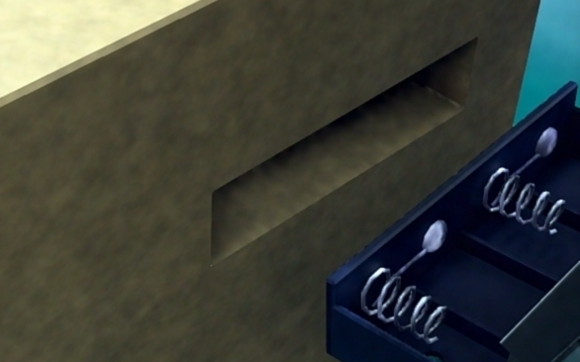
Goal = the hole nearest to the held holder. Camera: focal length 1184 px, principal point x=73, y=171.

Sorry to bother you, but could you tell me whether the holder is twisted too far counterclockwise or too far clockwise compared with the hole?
Counterclockwise
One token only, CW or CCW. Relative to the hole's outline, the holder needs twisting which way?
CW
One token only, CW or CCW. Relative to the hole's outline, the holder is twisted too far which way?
CCW
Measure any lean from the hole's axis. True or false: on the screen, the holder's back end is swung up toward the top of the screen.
True
